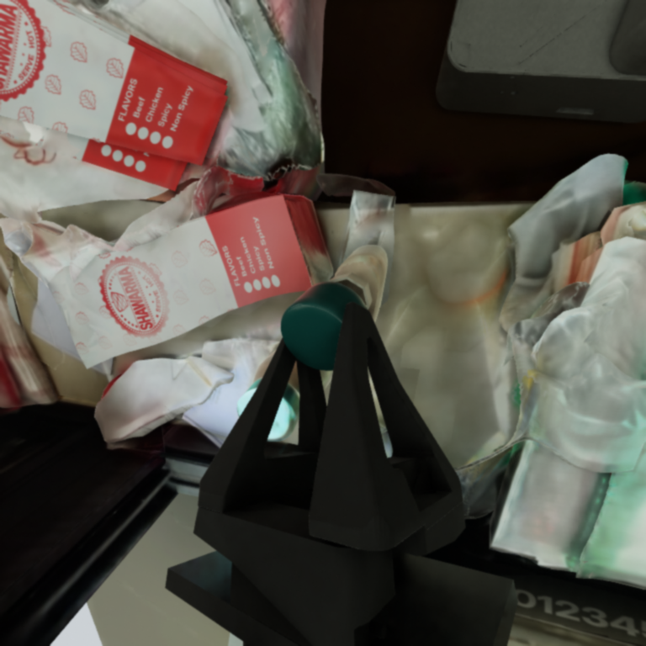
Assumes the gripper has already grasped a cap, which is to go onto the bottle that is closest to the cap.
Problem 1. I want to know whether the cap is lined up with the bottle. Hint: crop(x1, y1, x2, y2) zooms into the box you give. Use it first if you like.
crop(290, 260, 400, 370)
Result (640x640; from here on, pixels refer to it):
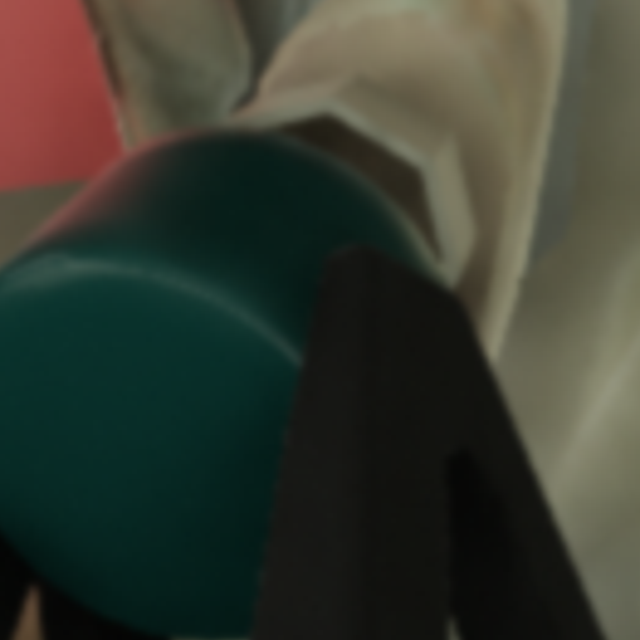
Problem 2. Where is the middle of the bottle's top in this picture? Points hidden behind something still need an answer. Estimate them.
(308, 248)
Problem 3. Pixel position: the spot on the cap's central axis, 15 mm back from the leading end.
(180, 415)
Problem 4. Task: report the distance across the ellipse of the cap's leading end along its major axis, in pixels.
424
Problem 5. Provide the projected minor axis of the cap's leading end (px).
336
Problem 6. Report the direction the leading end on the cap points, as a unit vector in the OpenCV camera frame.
[0.41, -0.50, 0.76]
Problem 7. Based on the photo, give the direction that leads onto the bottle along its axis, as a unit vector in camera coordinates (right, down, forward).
[0.25, -0.29, 0.92]
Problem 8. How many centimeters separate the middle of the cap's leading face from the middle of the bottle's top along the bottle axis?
2.63 cm
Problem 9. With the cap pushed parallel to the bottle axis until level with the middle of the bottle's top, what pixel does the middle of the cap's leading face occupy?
(310, 251)
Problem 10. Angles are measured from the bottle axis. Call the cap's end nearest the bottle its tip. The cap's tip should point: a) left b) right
a
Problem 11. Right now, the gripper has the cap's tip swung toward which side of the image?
Right
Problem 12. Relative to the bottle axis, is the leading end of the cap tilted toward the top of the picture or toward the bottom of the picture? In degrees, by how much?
14° up
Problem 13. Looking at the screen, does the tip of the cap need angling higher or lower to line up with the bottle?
Lower
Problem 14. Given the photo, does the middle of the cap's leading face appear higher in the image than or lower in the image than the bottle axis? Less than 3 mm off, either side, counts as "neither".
neither
